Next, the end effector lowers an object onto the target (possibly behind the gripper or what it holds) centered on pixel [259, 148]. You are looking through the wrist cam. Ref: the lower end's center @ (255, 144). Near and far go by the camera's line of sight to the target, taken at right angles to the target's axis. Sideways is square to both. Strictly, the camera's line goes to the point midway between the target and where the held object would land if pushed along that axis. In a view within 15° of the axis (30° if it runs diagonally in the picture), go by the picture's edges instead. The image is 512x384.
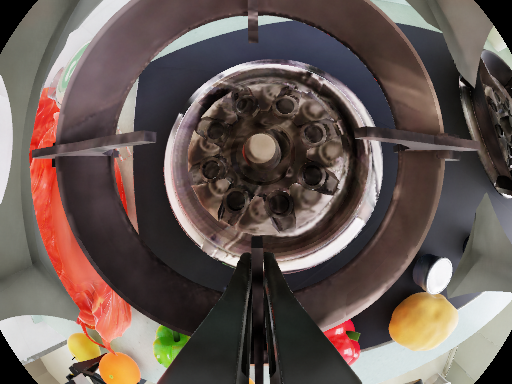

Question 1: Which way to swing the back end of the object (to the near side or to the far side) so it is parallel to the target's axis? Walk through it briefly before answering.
Lower end at (255, 144)
50 mm back along its center line: (254, 125)
If it were straight, that would be at (235, 108)
The difference has a component of 22.7 px to the near side
At about 2.2 px/mm, that's 22.7 / 2.2 = 10.3 mm
Its back end leans asin(10.3 / 50) = 12° that way, so its lower end points to the far side
Answer: far side
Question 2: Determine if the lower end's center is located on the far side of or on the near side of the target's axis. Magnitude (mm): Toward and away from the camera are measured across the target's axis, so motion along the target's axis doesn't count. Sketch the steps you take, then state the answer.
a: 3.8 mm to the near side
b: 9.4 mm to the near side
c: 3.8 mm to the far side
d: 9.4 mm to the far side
Lower end at (255, 144), target at (259, 148)
Gap along the axis ≈ 39.4 mm
Pushed straight on, it lands at (263, 158)
Its miss has a component of 10.8 px to the near side
Scale that way ≈ 1.15 px/mm
Offset = 10.8 / 1.15 = 9.4 mm
Answer: b
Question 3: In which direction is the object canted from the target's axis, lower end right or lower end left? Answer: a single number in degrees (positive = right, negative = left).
-4
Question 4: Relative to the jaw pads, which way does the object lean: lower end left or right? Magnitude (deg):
0 deg
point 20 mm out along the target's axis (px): (255, 140)
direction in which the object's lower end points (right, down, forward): [0.00, -0.09, 1.00]
